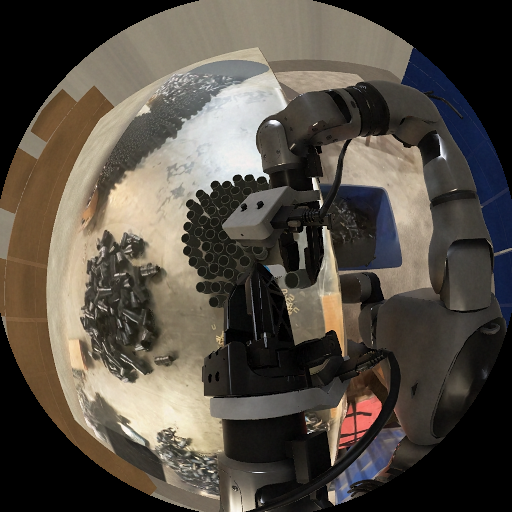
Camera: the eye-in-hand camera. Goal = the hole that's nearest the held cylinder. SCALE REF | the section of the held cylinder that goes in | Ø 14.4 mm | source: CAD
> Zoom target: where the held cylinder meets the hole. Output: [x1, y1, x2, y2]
[220, 220, 320, 320]
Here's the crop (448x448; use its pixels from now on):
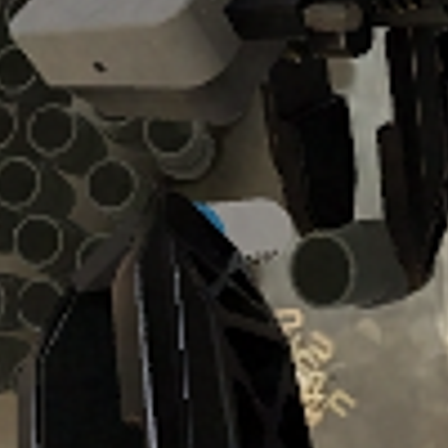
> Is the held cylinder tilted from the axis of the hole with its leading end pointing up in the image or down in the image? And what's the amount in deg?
up, 2 degrees
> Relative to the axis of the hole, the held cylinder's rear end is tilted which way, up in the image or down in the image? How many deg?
down, 2 degrees
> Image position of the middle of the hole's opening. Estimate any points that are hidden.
(320, 270)
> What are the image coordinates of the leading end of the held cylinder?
(275, 227)
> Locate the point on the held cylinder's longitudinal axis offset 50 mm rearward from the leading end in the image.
(134, 248)
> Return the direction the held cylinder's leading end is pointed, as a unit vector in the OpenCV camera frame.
[0.66, -0.02, 0.75]
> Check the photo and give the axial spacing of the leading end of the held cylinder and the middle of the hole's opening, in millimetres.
18.7 mm
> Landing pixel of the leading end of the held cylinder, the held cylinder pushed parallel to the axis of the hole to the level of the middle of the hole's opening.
(316, 223)
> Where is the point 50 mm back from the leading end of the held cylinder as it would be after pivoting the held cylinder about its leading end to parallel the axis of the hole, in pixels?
(128, 238)
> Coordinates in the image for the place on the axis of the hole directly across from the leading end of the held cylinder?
(279, 277)
